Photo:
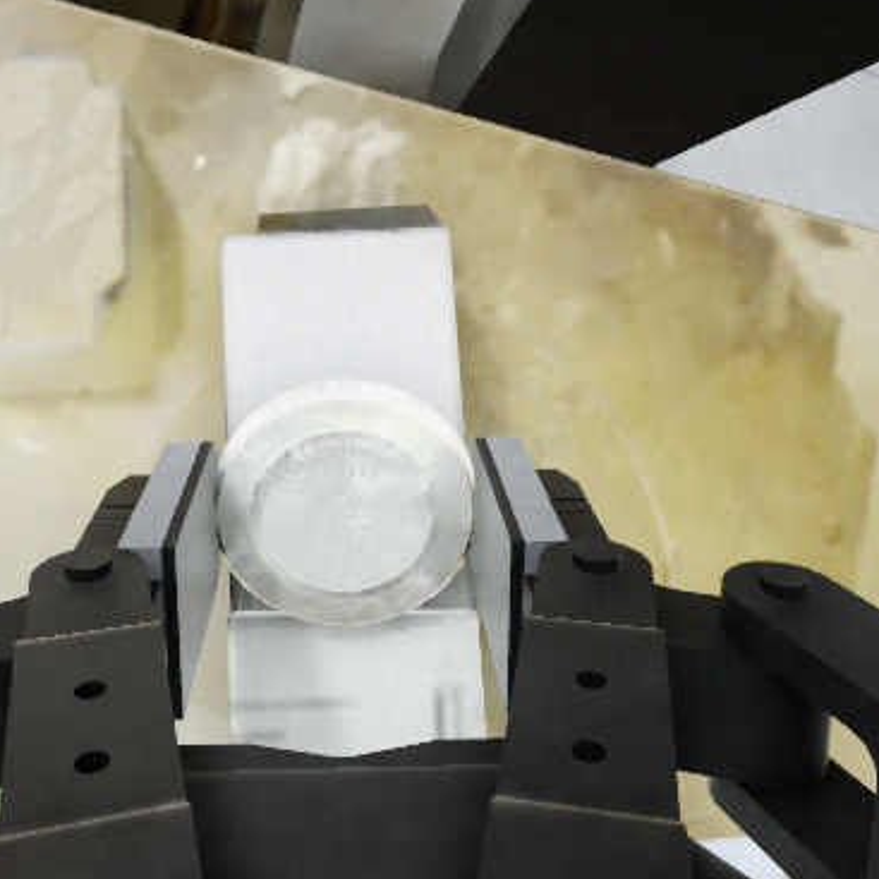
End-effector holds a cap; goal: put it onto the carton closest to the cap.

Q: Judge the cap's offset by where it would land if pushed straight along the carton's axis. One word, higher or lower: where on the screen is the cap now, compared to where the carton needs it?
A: lower
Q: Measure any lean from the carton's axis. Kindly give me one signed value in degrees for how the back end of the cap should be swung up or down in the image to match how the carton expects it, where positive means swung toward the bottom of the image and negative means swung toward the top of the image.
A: -20°
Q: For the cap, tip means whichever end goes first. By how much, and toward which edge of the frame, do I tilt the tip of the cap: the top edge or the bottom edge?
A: 20° toward the bottom edge
